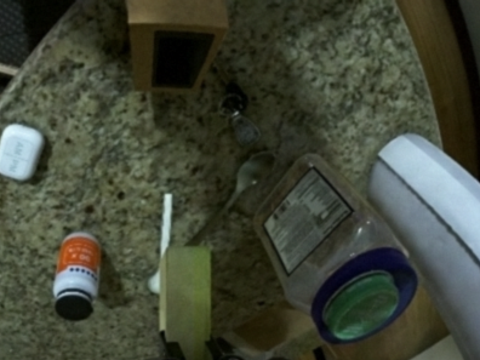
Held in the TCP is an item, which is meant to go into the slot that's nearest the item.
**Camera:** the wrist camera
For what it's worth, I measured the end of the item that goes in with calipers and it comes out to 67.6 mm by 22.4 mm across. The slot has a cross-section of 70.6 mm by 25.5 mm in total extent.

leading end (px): [180, 253]
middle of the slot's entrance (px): [177, 64]
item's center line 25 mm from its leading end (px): [181, 297]
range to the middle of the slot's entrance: 21.6 cm
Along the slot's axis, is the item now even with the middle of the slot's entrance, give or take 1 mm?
no
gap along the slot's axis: 118.7 mm
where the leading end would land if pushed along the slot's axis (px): [176, 58]
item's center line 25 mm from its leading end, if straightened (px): [179, 295]
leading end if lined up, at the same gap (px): [181, 251]
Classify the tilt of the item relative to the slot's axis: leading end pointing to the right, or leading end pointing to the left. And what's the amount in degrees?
2.7° left
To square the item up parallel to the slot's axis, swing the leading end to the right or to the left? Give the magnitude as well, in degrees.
2.7° right
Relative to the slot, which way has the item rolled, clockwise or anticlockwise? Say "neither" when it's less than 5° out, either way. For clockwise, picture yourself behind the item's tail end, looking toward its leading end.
neither
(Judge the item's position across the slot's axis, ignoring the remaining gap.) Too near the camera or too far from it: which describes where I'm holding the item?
Too near the camera.
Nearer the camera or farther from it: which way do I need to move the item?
Farther from it.
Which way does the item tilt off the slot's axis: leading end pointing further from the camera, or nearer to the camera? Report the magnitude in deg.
15.7° further
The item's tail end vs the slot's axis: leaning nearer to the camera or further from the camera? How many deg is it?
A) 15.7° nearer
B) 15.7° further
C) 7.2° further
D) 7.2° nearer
A
